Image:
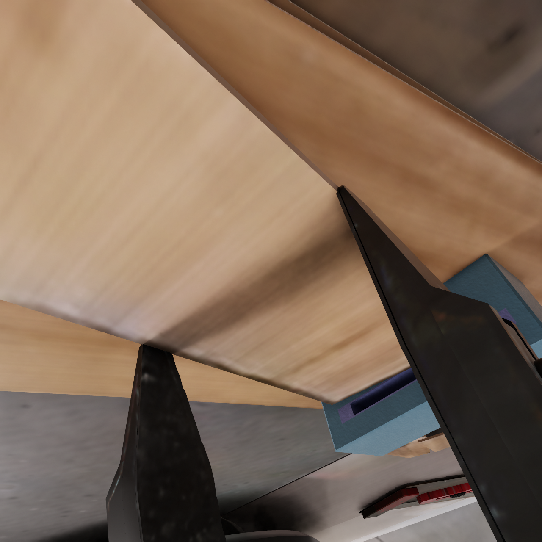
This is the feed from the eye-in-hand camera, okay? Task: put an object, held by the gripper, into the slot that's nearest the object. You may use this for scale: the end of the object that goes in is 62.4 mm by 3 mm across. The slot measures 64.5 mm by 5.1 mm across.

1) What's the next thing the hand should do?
Swing the object's rear end 5° toward the bottom of the picture and 5° away from the viewer, pivoting on its leading end. Twist it 3° anticlockwise, as seen from its rear end. Move the object 2.3 mm away from the viewer. Then push it straight in.
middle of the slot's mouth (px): x=414, y=372
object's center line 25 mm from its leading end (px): x=364, y=348
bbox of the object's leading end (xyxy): [330, 323, 488, 405]
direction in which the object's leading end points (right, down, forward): [0.67, 0.40, 0.63]
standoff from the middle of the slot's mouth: 12.5 mm
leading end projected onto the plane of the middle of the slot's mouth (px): x=419, y=374
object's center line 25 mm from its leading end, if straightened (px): x=357, y=353
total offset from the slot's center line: 2.3 mm
